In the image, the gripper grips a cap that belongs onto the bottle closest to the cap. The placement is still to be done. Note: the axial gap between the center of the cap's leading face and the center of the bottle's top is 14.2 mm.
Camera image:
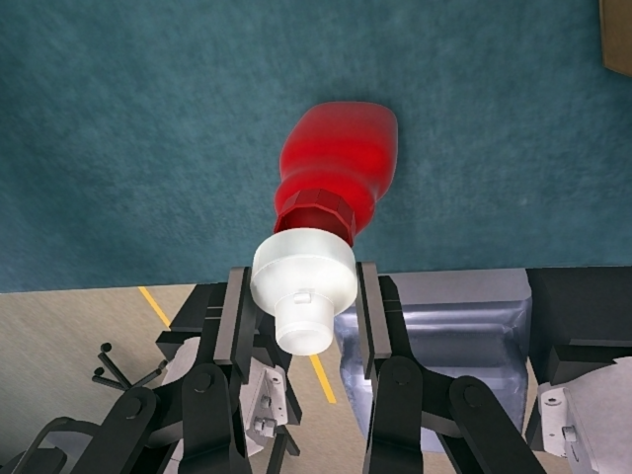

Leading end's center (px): [304, 263]
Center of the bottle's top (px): [312, 238]
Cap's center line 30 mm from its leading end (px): [304, 328]
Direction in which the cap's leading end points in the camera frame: [-0.02, -0.70, 0.72]
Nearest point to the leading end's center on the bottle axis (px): [306, 258]
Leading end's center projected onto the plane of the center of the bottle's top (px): [311, 243]

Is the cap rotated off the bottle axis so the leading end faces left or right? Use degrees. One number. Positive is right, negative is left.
-14

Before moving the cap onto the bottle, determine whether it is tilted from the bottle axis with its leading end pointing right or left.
Left

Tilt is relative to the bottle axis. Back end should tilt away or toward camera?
toward

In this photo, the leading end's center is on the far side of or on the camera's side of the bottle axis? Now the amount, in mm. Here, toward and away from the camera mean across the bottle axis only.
Far side, 3.0 mm

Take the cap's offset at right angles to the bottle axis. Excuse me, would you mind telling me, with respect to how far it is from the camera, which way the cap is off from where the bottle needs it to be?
Too far from the camera
